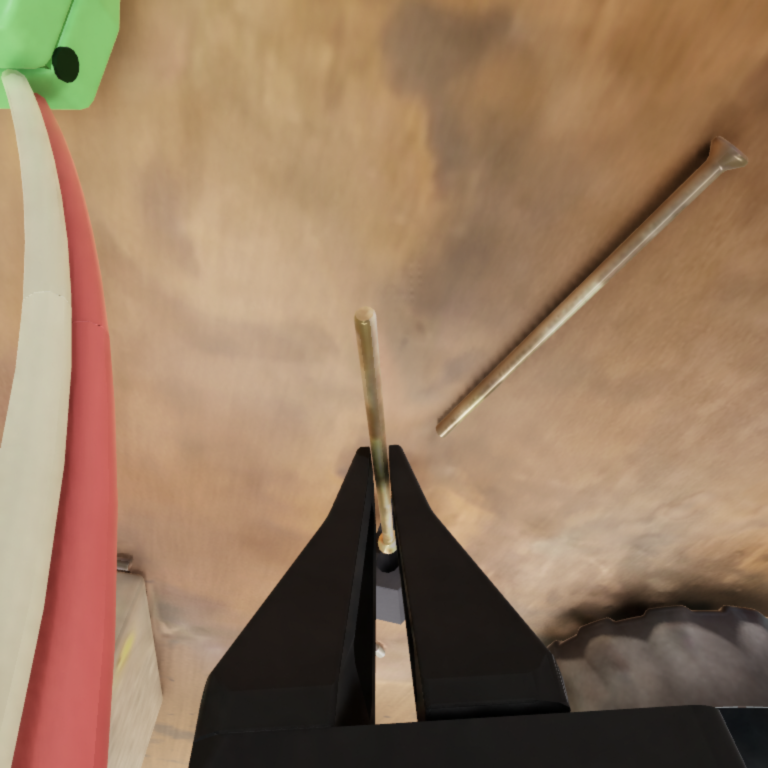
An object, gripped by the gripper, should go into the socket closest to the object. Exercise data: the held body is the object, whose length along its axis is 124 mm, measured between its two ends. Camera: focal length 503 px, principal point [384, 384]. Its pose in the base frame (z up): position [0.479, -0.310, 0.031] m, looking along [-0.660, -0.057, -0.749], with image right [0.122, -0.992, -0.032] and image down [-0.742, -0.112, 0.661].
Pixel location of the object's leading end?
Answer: [388, 542]
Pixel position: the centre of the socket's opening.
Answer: [388, 560]
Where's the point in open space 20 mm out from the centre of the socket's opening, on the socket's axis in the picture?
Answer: [385, 531]
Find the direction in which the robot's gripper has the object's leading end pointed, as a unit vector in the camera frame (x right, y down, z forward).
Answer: [0.04, 0.58, 0.81]
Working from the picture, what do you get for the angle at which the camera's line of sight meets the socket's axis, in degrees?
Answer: 29.5
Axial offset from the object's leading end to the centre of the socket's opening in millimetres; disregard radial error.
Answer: 6.4 mm
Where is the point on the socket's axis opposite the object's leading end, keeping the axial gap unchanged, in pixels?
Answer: [387, 551]
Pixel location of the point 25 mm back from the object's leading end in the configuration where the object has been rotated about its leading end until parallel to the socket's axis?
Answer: [385, 503]
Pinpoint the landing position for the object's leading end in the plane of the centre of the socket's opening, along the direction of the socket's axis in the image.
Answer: [389, 551]
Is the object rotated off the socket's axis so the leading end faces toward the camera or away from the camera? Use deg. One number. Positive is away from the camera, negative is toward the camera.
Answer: 13.1
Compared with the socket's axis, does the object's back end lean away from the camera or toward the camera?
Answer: Toward
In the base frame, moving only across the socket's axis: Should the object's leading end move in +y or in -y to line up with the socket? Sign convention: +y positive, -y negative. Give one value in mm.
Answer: 0.5
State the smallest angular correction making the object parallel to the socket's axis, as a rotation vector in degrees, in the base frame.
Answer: [-2, 13, 1]
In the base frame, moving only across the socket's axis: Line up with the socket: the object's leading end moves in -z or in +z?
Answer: +z
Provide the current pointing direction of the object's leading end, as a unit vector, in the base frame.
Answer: [-0.96, -0.15, -0.22]
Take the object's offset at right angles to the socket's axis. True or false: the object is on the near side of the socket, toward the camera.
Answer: False
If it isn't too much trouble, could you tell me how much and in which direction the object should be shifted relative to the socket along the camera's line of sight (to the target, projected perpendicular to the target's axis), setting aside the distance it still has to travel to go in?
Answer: 3.5 mm toward the camera
